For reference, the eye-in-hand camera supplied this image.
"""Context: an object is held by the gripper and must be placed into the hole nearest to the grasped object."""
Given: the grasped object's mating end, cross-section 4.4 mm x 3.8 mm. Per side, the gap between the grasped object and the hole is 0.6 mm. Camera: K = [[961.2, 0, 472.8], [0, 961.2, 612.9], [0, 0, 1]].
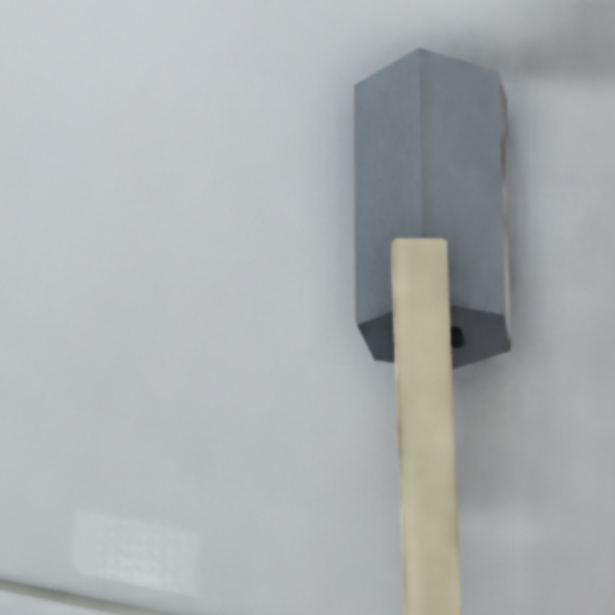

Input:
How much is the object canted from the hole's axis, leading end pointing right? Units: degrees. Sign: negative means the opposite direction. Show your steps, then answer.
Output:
Leading end at (418, 247)
20 mm back along its center line: (427, 493)
If it were straight, that would be at (422, 485)
The difference has a component of 5.1 px right
At about 12.55 px/mm, that's 5.1 / 12.55 = 0.4 mm
Its tail end leans asin(0.4 / 20) = 1° that way, so its leading end points left
Answer: -1
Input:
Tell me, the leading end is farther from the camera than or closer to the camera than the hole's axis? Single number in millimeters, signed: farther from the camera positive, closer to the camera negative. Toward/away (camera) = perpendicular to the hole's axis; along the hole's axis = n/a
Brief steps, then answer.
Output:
Leading end at (418, 247), hole at (436, 338)
Gap along the axis ≈ 1.2 mm
Pushed straight in, it lands at (418, 233)
Its miss has a component of 103.4 px closer to the camera
Scale that way ≈ 5.28 px/mm
Offset = 103.4 / 5.28 = 19.6 mm
Answer: -19.6
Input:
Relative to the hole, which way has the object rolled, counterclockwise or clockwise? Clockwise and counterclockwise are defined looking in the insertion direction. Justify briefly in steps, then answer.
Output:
Across its leading end, its midline runs from (391, 247) to (445, 247)
Matched to the hole, that would run from (392, 249) to (445, 245)
So it's rolled about 13° clockwise
Answer: Clockwise
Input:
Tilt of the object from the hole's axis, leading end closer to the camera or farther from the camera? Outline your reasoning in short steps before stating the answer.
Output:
If it were straight, the object would be seen about 60° from end-on
It's seen about 69° from end-on
Its tail end leans 69 - 60 = 9° farther from the camera, so its leading end points closer to the camera
Answer: Closer
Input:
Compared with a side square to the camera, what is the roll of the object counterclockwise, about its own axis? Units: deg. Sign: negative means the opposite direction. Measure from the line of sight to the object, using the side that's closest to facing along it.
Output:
-5
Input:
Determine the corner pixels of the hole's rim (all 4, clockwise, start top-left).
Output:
(404, 329), (460, 325), (466, 347), (412, 350)
